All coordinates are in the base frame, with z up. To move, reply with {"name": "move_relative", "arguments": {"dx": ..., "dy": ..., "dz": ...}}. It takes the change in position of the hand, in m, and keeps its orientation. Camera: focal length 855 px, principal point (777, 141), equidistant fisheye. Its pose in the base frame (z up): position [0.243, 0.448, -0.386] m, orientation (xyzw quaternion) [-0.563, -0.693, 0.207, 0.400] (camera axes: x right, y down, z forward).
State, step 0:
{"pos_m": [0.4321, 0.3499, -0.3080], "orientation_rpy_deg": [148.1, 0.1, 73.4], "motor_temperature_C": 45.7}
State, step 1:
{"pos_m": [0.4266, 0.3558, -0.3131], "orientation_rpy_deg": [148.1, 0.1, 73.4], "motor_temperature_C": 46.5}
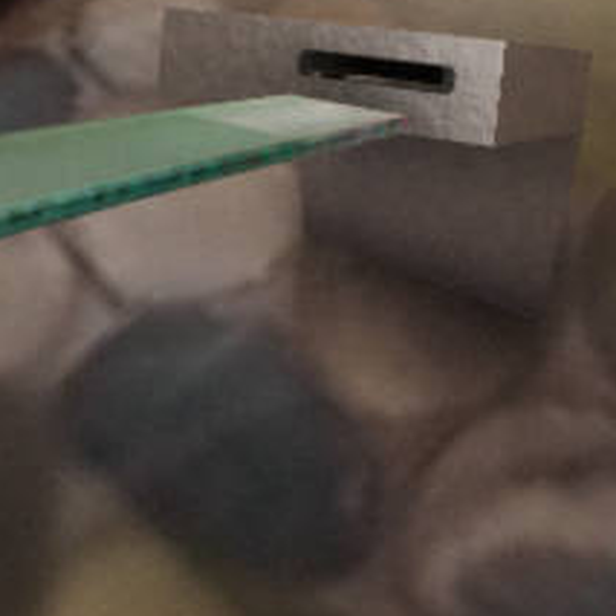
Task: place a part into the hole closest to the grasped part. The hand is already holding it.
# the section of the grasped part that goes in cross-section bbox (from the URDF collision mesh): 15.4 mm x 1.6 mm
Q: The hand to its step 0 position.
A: {"name": "move_relative", "arguments": {"dx": 0.0055, "dy": -0.0059, "dz": 0.0051}}

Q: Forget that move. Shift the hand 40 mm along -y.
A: {"name": "move_relative", "arguments": {"dx": 0.0000, "dy": -0.0400, "dz": 0.0000}}

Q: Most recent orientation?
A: [148.1, 0.1, 73.4]

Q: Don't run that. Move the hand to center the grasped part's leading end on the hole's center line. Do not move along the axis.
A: {"name": "move_relative", "arguments": {"dx": -0.0022, "dy": 0.0000, "dz": 0.0036}}
